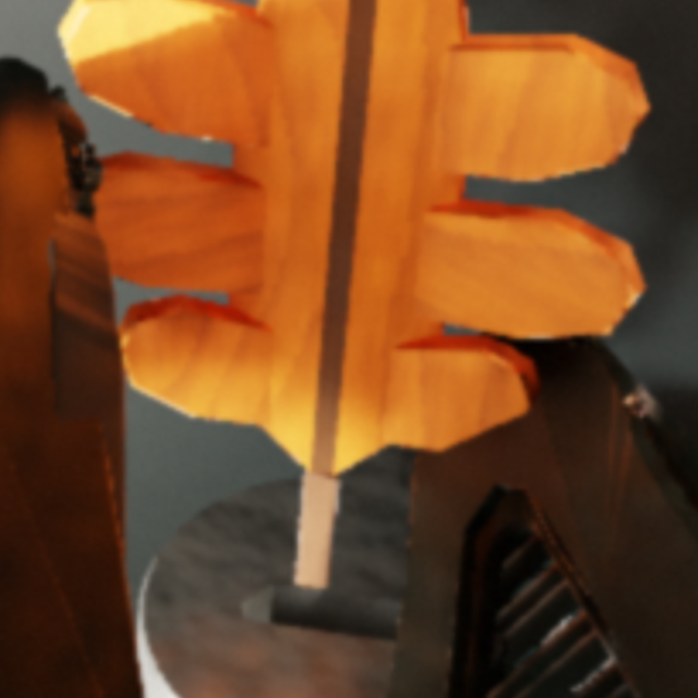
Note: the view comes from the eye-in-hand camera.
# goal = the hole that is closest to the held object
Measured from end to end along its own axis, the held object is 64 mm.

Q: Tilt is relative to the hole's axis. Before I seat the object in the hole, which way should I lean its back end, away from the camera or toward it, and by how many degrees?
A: Away from the camera, by 9.3 degrees.
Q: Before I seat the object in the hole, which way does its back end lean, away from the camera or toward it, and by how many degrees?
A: Toward the camera, by 9.3 degrees.
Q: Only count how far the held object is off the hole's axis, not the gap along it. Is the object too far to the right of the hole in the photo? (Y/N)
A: N
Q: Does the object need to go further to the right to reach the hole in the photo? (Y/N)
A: Y
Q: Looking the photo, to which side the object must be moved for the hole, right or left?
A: Right
